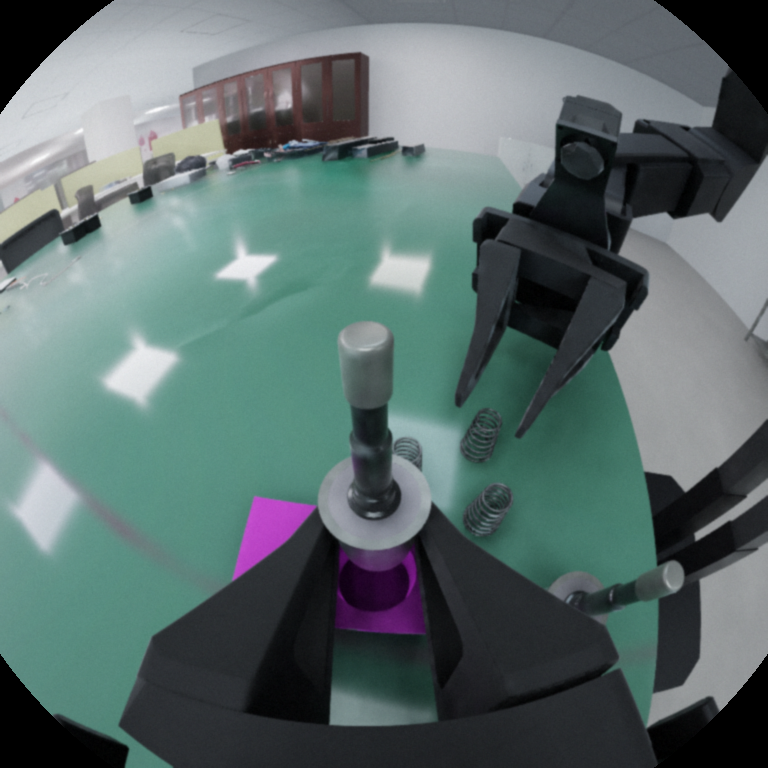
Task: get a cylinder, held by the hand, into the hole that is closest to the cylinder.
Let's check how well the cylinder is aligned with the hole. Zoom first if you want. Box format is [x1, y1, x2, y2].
[210, 310, 570, 670]
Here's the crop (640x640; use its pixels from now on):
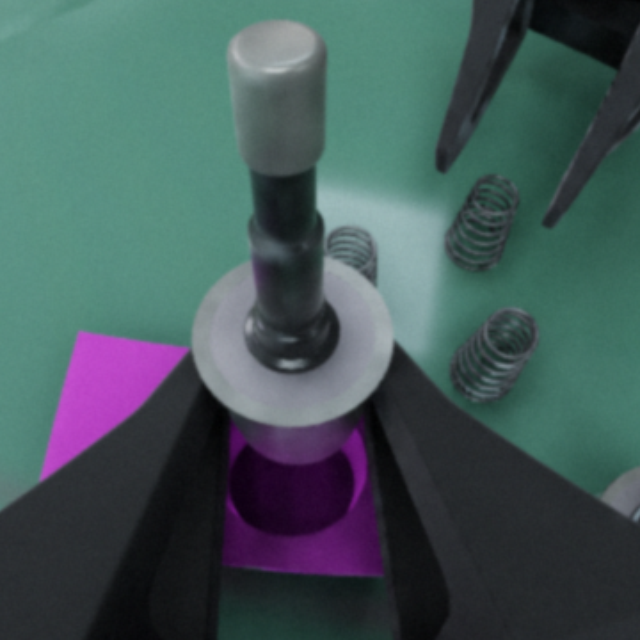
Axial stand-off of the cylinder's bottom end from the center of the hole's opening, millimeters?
Hard to tell when looking along the axis: probably 0 to 7 mm. A side view would help.
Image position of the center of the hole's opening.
(290, 463)
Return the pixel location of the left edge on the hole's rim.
(213, 460)
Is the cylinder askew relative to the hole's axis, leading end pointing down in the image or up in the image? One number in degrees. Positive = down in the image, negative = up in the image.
5
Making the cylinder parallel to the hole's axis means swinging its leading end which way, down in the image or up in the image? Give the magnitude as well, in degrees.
Up, 5°
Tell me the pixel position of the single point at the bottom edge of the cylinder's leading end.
(296, 465)
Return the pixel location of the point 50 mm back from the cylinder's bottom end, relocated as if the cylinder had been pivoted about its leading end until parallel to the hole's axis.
(296, 295)
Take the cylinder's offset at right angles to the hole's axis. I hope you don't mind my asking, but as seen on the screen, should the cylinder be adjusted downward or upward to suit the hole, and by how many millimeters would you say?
Downward, 11 mm
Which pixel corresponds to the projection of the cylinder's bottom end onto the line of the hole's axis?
(290, 461)
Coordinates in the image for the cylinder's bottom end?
(297, 407)
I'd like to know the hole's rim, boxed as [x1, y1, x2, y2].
[213, 393, 367, 536]
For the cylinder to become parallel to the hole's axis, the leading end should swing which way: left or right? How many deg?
Left, 1°
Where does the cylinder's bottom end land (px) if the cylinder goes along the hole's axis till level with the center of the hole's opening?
(297, 410)
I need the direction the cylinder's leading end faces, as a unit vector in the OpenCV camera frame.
[0.01, 0.75, 0.67]
